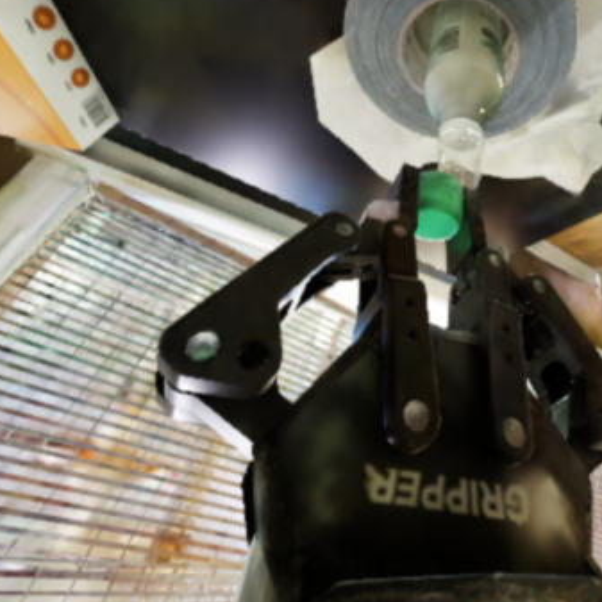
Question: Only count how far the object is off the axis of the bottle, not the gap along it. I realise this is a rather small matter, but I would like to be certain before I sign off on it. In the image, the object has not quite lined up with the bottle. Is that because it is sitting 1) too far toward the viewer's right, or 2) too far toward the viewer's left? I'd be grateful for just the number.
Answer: 2
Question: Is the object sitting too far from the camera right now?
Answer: Yes
